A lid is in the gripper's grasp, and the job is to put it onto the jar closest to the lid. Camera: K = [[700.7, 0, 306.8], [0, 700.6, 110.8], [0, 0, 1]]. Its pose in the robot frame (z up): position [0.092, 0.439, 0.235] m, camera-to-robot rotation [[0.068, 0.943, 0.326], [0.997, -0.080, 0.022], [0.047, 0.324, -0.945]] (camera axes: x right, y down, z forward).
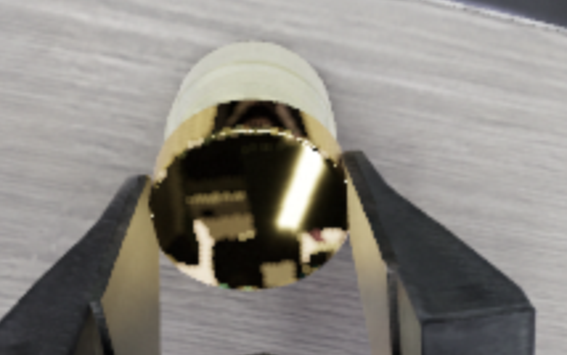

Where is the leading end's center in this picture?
[251, 182]
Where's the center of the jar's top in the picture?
[249, 161]
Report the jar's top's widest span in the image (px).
163
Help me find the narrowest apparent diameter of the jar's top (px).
149
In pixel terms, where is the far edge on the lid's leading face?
[245, 255]
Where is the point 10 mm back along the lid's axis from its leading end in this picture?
[251, 203]
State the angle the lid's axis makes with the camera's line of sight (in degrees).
36
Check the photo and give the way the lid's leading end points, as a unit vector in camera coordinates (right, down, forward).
[-0.08, -0.50, 0.86]
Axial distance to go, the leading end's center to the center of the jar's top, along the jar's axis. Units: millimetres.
6.6 mm
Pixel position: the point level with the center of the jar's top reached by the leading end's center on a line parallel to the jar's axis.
[252, 173]
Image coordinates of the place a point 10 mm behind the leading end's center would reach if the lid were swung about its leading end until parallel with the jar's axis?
[250, 197]
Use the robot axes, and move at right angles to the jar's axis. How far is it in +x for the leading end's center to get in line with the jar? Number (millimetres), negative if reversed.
-3.6
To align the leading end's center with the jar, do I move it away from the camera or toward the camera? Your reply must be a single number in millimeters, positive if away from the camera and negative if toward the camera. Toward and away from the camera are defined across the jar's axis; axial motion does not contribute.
-3.6
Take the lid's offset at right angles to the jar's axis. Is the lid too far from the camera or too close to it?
Too far from the camera, by 3.6 mm.
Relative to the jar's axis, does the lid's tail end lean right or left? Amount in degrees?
3° right
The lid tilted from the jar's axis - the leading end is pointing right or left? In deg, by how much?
3° left
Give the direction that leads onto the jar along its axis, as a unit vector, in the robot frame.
[0.00, 0.00, -1.00]
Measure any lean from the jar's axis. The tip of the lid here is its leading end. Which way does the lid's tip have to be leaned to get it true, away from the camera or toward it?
Away
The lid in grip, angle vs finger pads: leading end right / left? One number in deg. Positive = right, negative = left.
1
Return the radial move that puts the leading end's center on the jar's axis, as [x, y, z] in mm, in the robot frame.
[-3.6, -0.3, 0.0]
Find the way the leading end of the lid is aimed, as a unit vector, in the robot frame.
[-0.20, -0.02, -0.98]
